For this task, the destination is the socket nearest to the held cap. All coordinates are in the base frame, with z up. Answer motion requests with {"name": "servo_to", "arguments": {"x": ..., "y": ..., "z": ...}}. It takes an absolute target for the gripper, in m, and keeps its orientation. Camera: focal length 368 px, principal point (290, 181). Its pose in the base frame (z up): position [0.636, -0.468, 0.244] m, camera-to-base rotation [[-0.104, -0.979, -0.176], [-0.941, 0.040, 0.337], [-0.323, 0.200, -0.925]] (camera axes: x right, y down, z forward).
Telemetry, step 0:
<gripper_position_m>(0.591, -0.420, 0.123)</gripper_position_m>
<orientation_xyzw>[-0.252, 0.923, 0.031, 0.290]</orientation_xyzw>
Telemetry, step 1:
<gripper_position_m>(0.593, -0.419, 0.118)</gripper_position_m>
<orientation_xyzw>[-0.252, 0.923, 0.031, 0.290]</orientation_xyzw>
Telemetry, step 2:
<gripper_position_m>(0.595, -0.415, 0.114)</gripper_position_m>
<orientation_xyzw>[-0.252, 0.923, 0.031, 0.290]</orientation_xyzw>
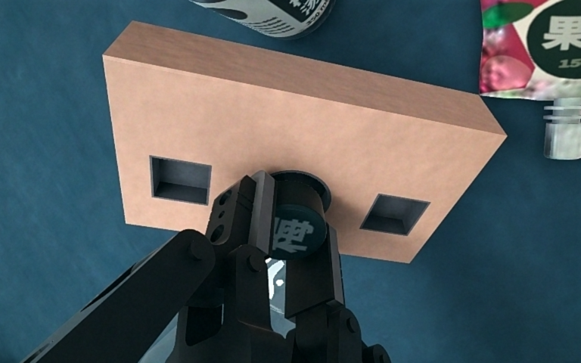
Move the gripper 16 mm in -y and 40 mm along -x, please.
{"name": "servo_to", "arguments": {"x": 0.555, "y": -0.431, "z": 0.114}}
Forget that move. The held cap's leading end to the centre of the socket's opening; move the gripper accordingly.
{"name": "servo_to", "arguments": {"x": 0.598, "y": -0.416, "z": 0.109}}
